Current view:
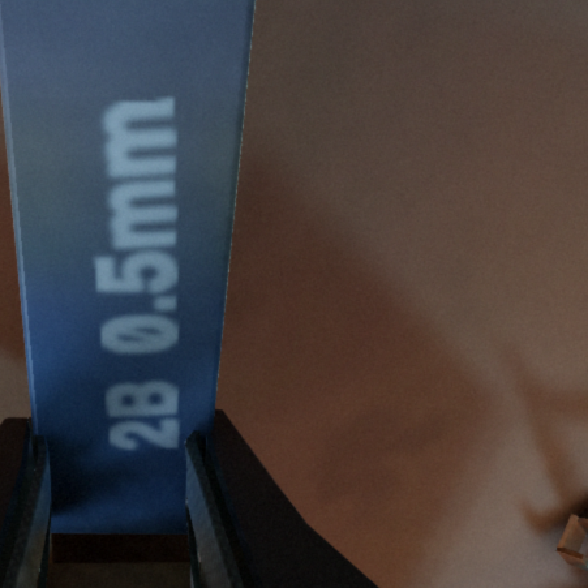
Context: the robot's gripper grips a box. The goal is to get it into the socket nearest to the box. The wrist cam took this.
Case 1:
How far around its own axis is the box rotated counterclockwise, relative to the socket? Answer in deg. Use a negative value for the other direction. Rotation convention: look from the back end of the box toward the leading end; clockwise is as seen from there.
-1.4
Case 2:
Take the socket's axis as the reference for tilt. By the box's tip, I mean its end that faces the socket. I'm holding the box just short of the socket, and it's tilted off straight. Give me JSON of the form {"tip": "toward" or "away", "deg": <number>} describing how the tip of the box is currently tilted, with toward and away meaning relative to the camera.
{"tip": "away", "deg": 8.7}
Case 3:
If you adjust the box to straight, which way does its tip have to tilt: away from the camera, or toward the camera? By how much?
Toward the camera, 8.7 degrees
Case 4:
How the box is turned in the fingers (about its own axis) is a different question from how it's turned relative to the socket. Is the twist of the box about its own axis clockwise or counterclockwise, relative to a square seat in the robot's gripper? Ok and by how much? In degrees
1.1° clockwise
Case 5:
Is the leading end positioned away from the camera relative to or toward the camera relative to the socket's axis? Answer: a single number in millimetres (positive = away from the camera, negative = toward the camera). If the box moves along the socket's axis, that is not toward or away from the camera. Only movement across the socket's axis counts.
-0.2
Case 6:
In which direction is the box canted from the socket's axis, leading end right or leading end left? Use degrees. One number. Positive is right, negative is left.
0.2
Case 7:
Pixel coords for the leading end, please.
(123, 496)
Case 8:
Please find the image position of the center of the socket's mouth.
(125, 525)
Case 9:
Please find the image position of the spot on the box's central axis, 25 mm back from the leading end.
(123, 379)
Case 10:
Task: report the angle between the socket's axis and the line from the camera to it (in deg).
44.0
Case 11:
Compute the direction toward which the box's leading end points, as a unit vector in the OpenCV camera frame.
[-0.01, 0.72, 0.70]
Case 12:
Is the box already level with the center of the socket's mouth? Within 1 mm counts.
No
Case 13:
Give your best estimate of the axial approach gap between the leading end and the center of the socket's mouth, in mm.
6.2
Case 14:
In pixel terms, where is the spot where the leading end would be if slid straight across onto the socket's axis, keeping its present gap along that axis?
(125, 495)
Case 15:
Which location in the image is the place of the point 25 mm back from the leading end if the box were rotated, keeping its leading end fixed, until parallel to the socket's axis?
(124, 360)
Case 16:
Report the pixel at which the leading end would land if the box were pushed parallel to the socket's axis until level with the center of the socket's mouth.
(122, 526)
